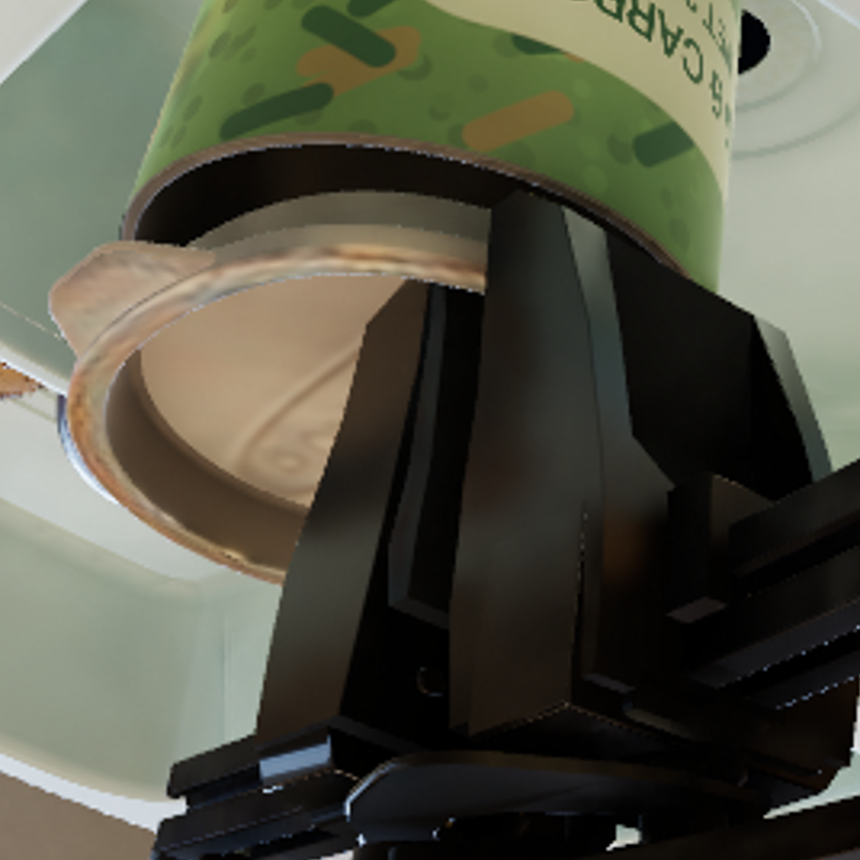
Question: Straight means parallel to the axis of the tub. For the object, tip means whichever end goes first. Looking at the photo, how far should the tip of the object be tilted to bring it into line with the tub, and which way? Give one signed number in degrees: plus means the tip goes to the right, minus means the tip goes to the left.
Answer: 4.8°

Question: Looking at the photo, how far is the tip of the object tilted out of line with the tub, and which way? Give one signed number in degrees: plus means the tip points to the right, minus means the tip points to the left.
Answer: -4.8°

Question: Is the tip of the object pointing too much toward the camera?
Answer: No
